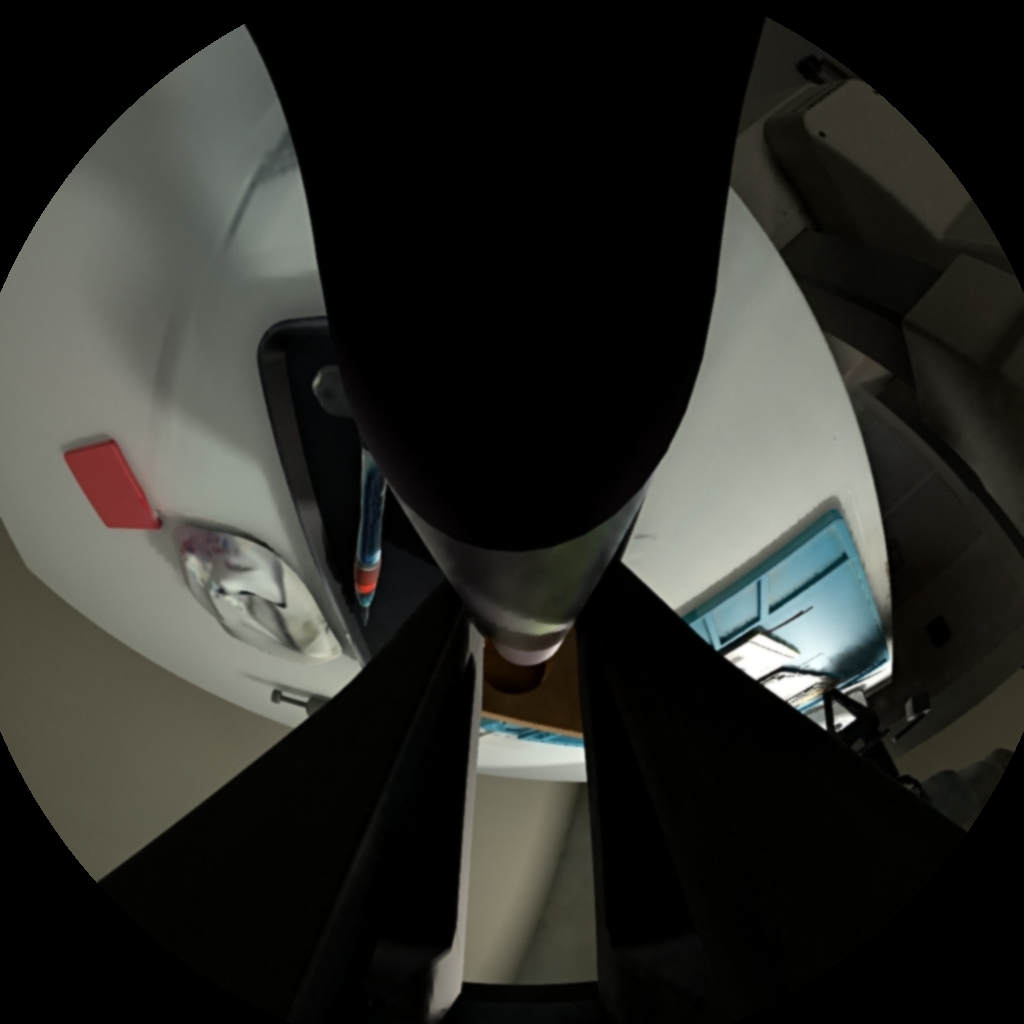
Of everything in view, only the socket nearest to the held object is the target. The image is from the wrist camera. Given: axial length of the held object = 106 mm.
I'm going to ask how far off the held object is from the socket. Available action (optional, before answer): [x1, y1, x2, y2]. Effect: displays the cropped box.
[290, 440, 670, 820]
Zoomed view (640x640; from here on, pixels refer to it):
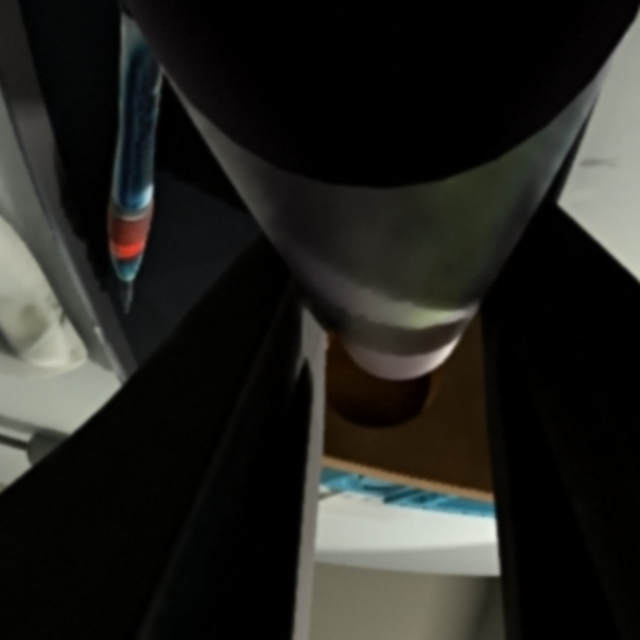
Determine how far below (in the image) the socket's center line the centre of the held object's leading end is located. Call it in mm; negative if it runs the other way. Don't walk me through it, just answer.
-3.2
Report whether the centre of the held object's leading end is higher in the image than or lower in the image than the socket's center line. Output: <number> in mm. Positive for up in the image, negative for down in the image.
3.2
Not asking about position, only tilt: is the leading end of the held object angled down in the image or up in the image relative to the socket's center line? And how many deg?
7° up
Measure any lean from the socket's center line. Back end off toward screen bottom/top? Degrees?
Toward screen bottom, 7°
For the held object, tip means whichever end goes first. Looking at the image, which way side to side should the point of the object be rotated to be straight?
Left
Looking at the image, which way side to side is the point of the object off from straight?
Right
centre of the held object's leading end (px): [398, 317]
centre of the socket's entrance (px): [378, 363]
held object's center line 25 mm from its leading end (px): [398, 276]
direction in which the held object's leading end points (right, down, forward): [0.04, 0.46, 0.89]
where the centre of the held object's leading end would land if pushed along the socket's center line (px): [386, 345]
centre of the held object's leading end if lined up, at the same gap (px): [388, 339]
